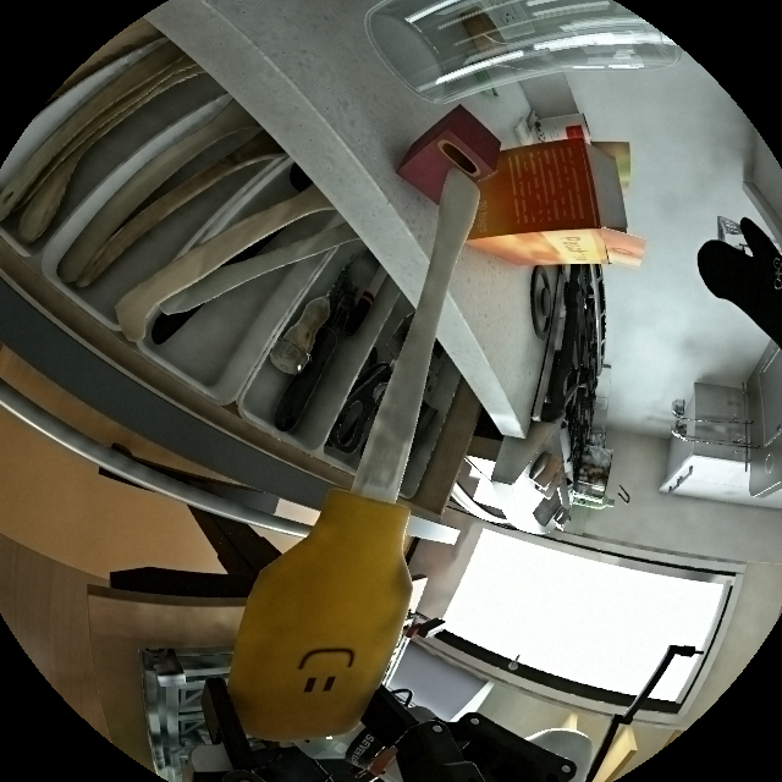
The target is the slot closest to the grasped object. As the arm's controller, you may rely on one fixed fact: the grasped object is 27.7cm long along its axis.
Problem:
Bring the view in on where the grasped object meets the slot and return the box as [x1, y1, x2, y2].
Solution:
[370, 80, 550, 260]
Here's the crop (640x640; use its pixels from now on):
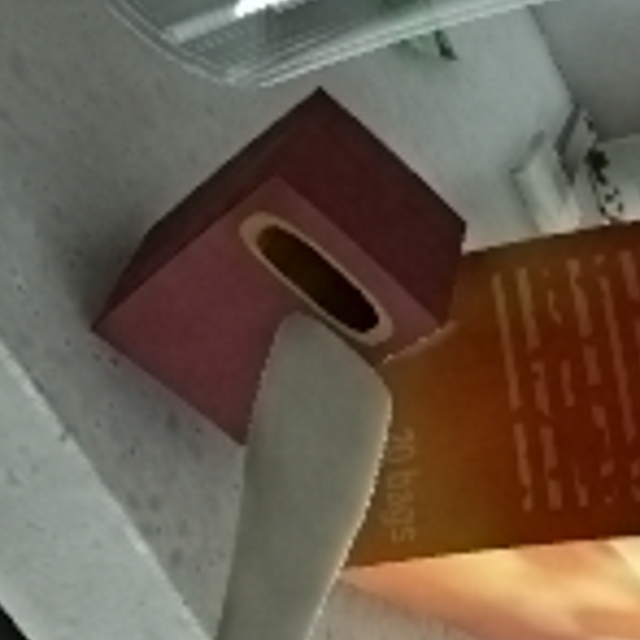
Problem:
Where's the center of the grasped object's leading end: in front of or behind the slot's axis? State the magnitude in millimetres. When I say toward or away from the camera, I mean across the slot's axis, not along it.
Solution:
6.8 mm behind
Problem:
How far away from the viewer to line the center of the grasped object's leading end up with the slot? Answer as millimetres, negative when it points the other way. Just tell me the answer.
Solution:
-6.8
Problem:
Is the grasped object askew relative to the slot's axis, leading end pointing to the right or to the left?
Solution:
Left
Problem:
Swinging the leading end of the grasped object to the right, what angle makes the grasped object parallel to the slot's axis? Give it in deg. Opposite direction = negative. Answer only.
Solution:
1.6
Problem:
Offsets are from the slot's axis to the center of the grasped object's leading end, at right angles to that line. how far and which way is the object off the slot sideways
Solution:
6.8 mm right
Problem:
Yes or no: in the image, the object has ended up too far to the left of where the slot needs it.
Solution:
No
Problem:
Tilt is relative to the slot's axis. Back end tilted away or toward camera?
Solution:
toward
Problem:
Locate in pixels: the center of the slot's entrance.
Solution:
[318, 279]
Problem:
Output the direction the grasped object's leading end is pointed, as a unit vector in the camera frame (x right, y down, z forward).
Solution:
[0.28, -0.92, 0.26]
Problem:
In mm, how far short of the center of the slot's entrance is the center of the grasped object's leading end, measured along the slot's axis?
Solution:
8.9 mm
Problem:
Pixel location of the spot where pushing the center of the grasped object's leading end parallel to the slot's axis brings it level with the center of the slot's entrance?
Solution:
[349, 325]
